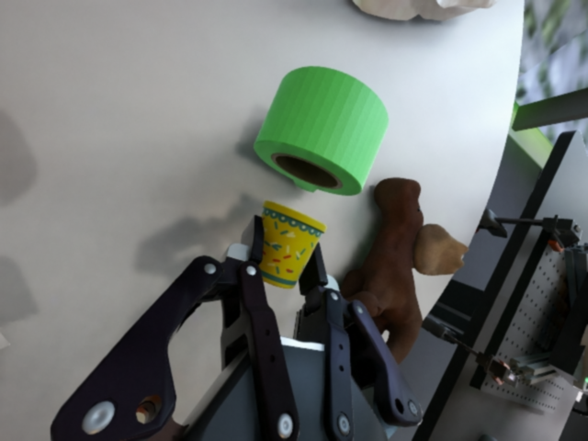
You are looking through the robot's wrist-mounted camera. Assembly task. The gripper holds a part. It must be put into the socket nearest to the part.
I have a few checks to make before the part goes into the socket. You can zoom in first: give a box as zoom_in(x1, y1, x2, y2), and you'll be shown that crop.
zoom_in(230, 100, 410, 280)
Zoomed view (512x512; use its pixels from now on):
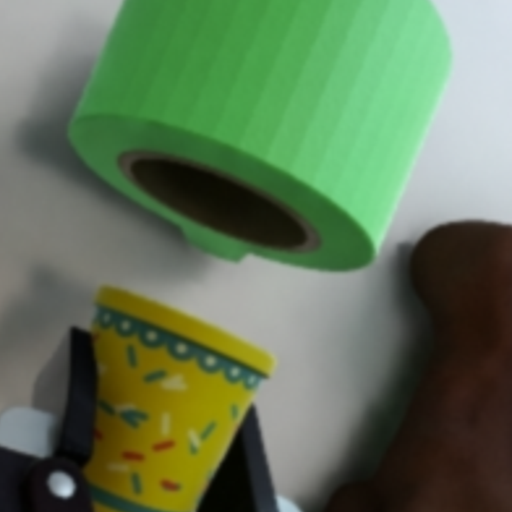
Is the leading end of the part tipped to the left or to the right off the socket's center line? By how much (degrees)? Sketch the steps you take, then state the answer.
Leading end at [188, 323]
30 mm back along its center line: [140, 435]
If it were straight, that would be at [141, 435]
The difference has a component of 0.3 px to the left
At about 4.07 px/mm, that's 0.3 / 4.07 = 0.1 mm
Its tail end leans asin(0.1 / 30) = 0° that way
Final answer: 0°
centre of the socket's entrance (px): [217, 206]
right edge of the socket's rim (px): [304, 243]
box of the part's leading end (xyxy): [99, 283, 277, 360]
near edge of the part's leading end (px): [193, 316]
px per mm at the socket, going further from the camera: 1.0
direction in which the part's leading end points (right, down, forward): [0.39, -0.92, 0.04]
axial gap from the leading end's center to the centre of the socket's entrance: 30.9 mm
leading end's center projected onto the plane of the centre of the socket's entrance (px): [236, 208]
